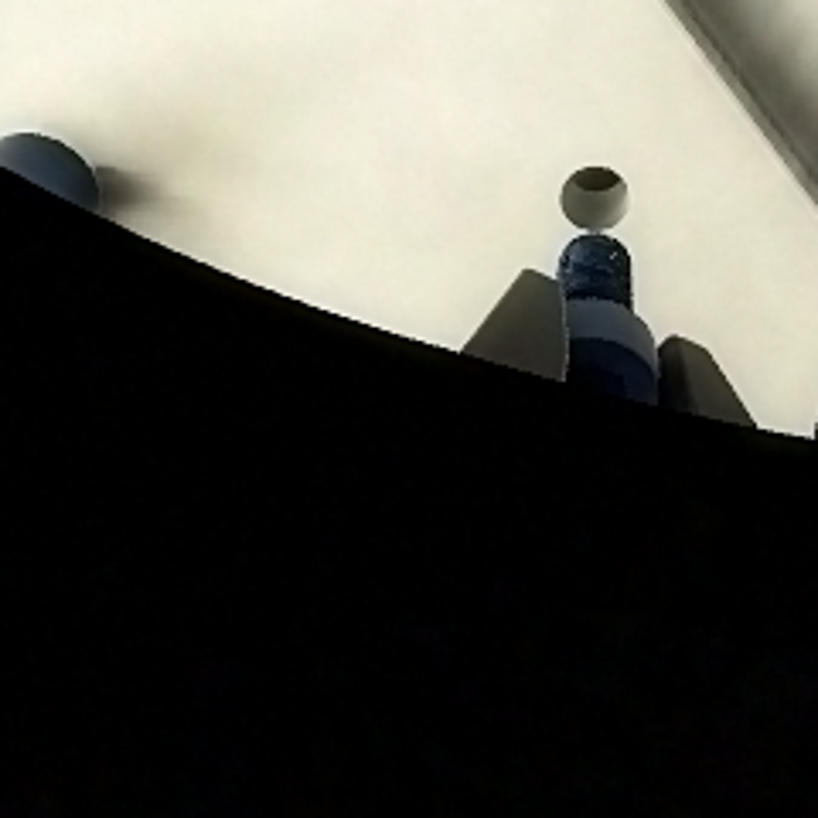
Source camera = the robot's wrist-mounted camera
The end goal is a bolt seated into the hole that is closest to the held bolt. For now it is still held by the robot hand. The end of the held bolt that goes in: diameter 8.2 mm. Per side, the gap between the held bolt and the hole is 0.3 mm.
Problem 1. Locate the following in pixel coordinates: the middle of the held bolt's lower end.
(594, 263)

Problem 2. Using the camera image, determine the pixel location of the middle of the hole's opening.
(595, 199)

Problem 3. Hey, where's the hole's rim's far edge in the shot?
(595, 231)

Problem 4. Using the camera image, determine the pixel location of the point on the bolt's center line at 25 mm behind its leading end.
(591, 380)

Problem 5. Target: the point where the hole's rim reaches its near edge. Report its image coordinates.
(595, 166)

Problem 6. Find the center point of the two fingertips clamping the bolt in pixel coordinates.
(576, 340)

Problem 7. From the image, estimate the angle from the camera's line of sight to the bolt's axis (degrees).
25.9°

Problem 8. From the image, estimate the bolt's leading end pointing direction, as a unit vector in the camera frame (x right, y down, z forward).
[0.01, -0.34, 0.94]

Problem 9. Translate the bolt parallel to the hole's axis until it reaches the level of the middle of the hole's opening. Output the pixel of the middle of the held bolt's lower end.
(595, 175)

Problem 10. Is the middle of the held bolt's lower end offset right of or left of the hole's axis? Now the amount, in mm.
0.0 mm

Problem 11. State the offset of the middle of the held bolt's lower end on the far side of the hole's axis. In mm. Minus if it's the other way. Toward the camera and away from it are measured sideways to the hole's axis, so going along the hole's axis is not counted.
-3.4

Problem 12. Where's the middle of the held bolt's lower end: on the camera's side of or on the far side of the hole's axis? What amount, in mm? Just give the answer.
Camera's side, 3.4 mm

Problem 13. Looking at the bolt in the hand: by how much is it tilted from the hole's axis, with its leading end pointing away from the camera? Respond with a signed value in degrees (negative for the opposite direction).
-1.2
